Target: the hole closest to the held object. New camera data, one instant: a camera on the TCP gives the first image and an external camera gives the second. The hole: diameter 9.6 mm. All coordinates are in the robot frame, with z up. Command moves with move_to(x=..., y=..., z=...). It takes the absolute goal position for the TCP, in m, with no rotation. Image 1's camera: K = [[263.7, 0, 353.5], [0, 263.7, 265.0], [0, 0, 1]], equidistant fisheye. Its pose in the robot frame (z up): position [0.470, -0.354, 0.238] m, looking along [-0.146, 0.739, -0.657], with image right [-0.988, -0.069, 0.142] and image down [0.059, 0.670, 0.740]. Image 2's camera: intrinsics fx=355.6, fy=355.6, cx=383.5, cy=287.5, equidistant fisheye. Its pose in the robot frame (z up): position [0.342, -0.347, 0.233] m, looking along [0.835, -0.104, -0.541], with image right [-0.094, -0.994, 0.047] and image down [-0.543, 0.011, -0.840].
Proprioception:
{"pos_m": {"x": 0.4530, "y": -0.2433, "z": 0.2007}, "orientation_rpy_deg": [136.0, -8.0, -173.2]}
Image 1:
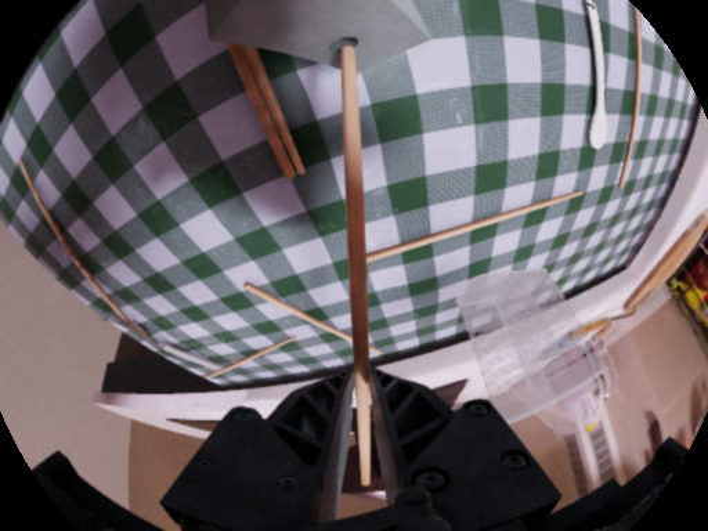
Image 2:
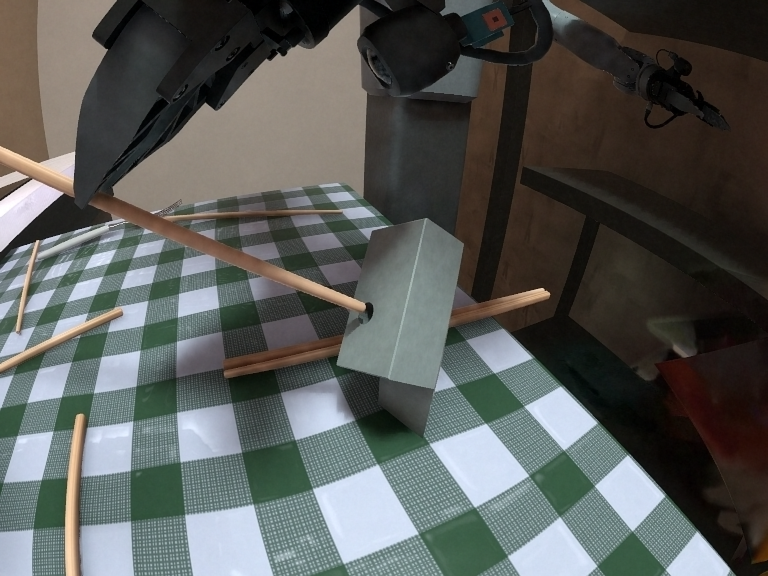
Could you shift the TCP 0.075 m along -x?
move_to(x=0.3780, y=-0.2433, z=0.2007)

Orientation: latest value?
[136.0, -8.0, -173.2]
